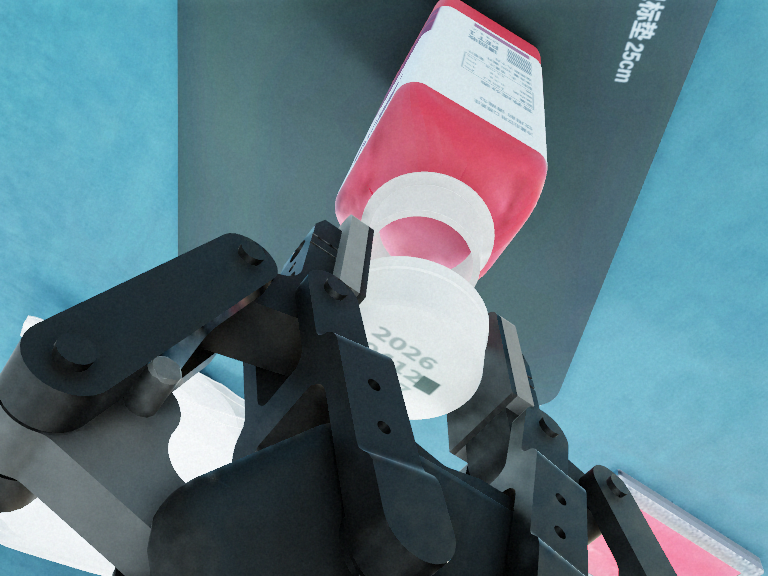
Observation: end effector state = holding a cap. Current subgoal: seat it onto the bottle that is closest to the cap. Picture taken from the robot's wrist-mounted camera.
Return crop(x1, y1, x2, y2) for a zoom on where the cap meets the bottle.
crop(280, 200, 560, 480)
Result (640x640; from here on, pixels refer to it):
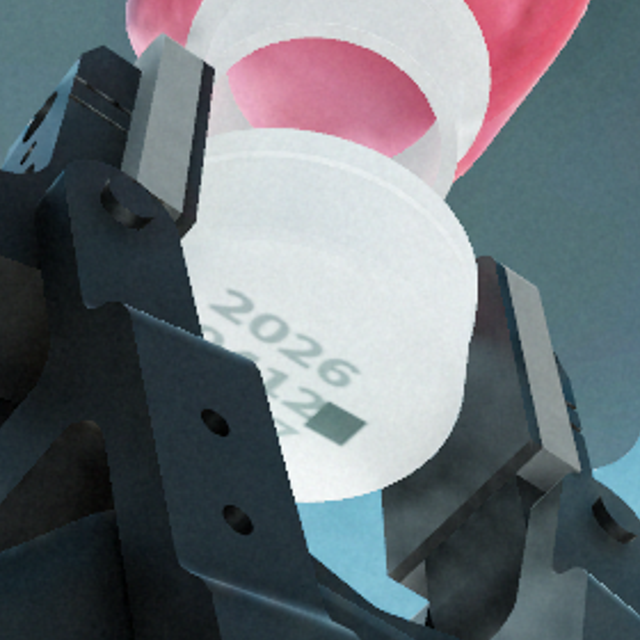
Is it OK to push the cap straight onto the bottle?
No. Swing the cap's tail end 7° toward the camera, pivoting on its leading end. Then push it straight on.
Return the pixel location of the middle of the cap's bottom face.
[293, 271]
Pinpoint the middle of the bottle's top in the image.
[319, 146]
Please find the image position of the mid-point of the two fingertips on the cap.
[297, 243]
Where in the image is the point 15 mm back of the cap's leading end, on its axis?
[272, 369]
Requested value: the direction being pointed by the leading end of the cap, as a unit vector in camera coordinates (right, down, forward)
[0.18, -0.64, 0.75]
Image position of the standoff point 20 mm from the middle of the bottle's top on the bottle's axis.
[298, 238]
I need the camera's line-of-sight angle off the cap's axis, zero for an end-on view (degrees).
44°
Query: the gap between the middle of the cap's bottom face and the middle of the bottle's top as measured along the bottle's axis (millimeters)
26.1 mm
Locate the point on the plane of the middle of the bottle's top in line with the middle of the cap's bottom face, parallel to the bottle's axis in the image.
[321, 147]
